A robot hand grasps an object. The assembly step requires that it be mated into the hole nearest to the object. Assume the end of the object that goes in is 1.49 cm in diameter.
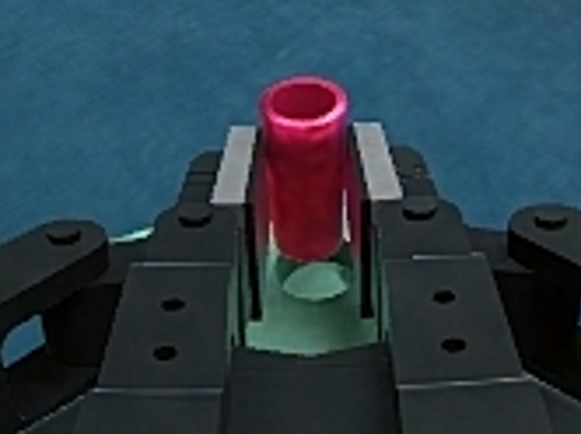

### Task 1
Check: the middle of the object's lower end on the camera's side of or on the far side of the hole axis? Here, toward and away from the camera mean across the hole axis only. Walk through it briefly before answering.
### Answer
Lower end at (308, 239), hole at (317, 265)
Gap along the axis ≈ 13.9 mm
Pushed straight in, it lands at (315, 279)
Its miss has a component of 14.0 px towards the camera
Scale that way ≈ 3.41 px/mm
Offset = 14.0 / 3.41 = 4.1 mm
Final answer: Camera's side
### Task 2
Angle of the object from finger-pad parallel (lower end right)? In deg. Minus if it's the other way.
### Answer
0
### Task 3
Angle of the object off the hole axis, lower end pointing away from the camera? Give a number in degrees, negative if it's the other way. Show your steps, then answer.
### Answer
If it were straight, the object would be seen about 42° from end-on
It's seen about 46° from end-on
Its tail end leans 46 - 42 = 4° away from the camera, so its lower end points towards the camera
Final answer: -4
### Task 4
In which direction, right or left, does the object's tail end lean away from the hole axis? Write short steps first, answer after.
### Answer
Lower end at (308, 239)
30 mm back along its center line: (304, 125)
If it were straight, that would be at (290, 133)
The difference has a component of 14.4 px right
At about 5.39 px/mm, that's 14.4 / 5.39 = 2.7 mm
Its tail end leans asin(2.7 / 30) = 5° that way, so its lower end points left
Final answer: Right
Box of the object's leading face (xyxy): [273, 216, 343, 264]
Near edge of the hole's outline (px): (323, 298)
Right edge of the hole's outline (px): (360, 258)
